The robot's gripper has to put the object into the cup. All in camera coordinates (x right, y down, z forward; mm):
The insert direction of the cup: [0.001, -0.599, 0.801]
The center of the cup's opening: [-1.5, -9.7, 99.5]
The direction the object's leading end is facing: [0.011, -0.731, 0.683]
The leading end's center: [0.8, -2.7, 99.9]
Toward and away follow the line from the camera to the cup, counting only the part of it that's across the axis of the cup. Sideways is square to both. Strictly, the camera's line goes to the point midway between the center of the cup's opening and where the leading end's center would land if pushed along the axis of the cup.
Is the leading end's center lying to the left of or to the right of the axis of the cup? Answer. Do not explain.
right
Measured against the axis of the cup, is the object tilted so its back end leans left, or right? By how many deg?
1° left
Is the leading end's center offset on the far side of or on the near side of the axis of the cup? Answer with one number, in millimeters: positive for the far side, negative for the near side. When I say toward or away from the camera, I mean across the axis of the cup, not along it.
+5.8
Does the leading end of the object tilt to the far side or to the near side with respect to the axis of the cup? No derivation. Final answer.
near side
